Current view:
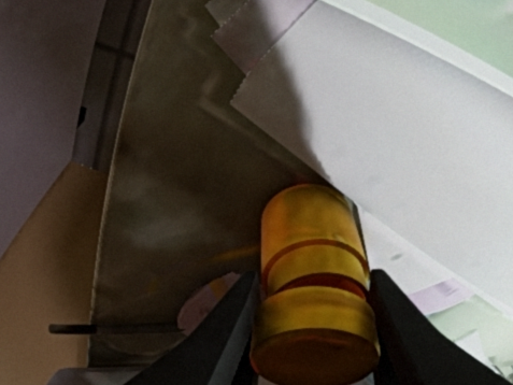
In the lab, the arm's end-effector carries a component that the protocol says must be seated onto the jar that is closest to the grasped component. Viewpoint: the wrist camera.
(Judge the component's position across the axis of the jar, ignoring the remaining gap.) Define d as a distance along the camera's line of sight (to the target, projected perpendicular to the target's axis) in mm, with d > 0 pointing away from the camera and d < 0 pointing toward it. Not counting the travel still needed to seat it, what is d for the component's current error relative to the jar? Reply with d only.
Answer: 2
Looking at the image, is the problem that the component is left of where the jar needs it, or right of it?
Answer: It's left of it.
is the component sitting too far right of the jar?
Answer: no
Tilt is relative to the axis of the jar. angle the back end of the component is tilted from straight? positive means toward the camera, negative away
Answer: -3.7°
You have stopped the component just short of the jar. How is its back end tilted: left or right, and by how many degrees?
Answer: Left, 5.4°
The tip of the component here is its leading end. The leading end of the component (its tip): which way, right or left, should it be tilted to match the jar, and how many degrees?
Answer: Left, 5.4°
